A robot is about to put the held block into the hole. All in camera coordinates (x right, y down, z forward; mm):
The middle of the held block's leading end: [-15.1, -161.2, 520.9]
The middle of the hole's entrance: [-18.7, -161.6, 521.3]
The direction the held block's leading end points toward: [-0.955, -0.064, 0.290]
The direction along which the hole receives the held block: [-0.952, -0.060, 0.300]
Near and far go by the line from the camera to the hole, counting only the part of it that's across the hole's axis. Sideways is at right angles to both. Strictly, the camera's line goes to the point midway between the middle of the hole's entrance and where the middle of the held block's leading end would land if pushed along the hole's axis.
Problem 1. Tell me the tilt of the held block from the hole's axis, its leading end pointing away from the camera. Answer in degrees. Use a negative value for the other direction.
0
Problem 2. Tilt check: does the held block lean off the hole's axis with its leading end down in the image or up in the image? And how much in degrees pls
0°
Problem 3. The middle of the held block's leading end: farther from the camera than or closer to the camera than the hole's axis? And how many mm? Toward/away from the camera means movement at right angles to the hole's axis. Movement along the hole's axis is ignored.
Farther, 0.6 mm
